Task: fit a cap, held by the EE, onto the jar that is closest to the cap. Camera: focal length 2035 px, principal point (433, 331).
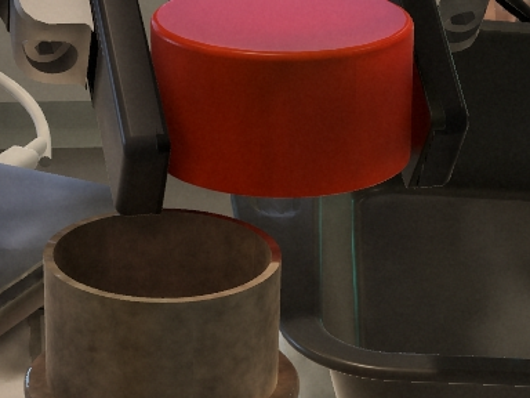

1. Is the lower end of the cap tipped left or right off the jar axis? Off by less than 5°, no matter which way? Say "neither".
neither

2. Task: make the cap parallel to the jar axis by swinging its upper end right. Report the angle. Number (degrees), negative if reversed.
1

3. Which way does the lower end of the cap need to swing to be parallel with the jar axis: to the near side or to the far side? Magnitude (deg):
1° to the far side

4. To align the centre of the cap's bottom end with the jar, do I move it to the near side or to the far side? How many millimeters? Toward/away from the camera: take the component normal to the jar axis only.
19 mm to the near side
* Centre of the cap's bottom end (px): (282, 153)
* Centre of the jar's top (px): (163, 252)
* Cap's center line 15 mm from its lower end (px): (282, 66)
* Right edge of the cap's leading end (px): (409, 153)
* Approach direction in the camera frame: [-0.06, 0.90, 0.43]
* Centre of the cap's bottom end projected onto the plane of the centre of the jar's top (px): (280, 210)
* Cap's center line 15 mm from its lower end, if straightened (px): (284, 67)
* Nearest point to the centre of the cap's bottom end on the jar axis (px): (163, 193)
